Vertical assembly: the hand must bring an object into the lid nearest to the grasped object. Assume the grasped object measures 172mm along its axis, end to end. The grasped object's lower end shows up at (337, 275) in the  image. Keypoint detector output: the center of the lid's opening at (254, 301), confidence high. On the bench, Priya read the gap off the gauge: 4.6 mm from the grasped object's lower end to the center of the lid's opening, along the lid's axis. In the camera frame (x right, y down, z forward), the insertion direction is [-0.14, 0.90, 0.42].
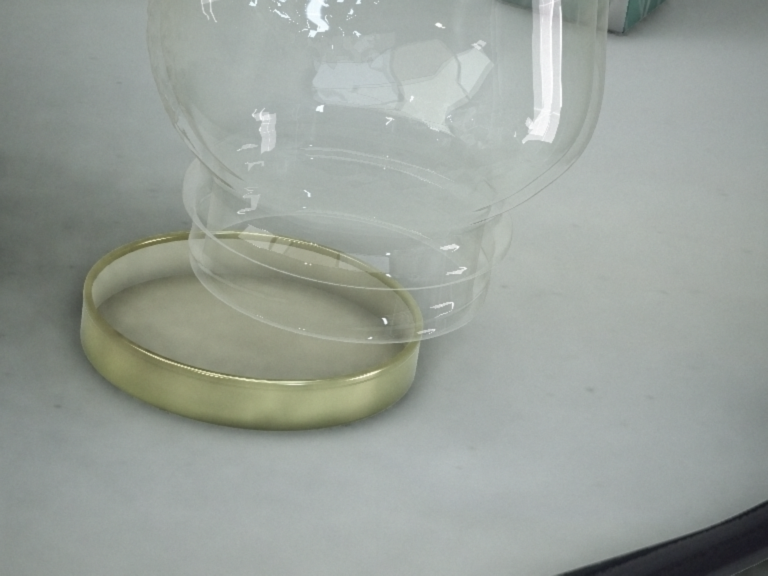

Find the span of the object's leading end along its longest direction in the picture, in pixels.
299 px
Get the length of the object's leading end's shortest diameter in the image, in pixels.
127 px
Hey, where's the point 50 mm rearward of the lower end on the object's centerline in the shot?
(375, 36)
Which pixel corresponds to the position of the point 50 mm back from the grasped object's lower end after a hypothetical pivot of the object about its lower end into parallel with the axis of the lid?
(371, 35)
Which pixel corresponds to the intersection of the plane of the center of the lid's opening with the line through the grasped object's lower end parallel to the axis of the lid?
(334, 296)
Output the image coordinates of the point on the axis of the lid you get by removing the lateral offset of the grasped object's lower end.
(257, 280)
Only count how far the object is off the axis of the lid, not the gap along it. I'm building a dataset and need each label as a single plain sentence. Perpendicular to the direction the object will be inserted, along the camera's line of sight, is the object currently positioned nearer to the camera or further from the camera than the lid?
It is positioned further from the camera.
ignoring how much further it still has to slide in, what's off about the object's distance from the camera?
it's too far
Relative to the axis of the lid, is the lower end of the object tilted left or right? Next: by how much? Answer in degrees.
Left, 1 deg
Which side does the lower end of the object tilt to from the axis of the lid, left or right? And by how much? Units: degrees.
Left, 1 deg
